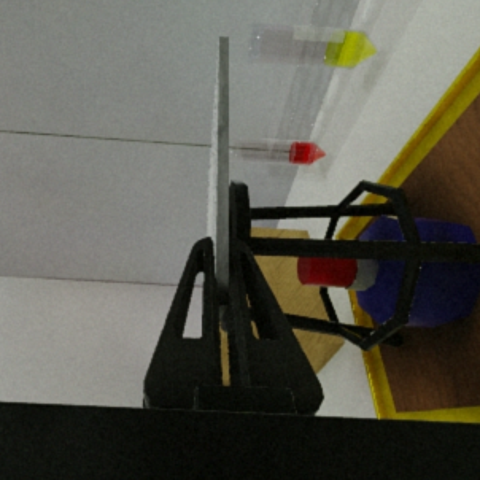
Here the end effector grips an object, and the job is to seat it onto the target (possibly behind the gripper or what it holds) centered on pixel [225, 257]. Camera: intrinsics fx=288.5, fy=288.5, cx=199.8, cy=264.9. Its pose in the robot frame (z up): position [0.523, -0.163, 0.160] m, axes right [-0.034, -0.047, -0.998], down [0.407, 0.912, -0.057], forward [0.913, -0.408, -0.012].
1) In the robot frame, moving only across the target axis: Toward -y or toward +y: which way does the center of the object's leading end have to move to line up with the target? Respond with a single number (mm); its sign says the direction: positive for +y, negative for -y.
16.9
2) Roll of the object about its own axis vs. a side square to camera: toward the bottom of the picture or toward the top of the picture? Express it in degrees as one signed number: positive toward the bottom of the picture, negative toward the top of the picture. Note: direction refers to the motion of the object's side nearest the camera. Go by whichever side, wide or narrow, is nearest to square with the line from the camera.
-27
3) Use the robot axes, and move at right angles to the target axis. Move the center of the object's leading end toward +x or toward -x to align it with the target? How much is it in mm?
Unclear from this view: probably between 9.0 mm +x and 19.0 mm +x. I'd look again from closer, or from another side.
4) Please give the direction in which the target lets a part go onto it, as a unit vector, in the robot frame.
[0.00, 0.00, -1.00]
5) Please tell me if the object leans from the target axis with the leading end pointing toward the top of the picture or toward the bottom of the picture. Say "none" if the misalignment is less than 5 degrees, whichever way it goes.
none
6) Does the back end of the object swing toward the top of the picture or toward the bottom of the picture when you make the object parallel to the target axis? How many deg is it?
Up, 1 degree
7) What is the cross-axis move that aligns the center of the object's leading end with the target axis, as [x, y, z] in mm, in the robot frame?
[16.1, 16.9, 0.0]
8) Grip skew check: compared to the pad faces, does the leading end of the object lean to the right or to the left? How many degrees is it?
Can't tell exactly from this view: probably between 73 degrees right and 123 degrees right. A closer look or another angle would help.
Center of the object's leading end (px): [217, 219]
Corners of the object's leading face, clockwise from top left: [228, 36], [228, 305], [210, 333], [213, 187]
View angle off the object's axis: 87 degrees
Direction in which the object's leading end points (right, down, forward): [1.00, 0.03, 0.01]
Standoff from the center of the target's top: 7.1 mm
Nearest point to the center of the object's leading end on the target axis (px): [214, 256]
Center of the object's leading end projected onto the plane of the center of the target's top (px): [229, 220]
